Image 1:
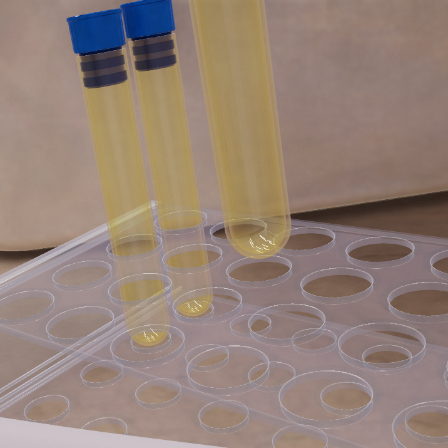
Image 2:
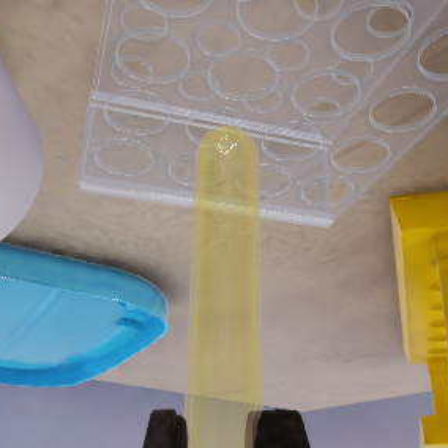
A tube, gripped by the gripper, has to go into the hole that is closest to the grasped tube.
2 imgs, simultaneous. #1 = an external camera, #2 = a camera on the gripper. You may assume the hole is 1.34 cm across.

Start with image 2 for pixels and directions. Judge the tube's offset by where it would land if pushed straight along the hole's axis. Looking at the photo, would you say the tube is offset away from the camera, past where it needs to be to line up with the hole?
No
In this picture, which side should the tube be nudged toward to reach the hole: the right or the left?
It should be nudged toward the right.
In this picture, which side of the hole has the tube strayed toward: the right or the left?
It has strayed toward the left.
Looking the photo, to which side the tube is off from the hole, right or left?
Left
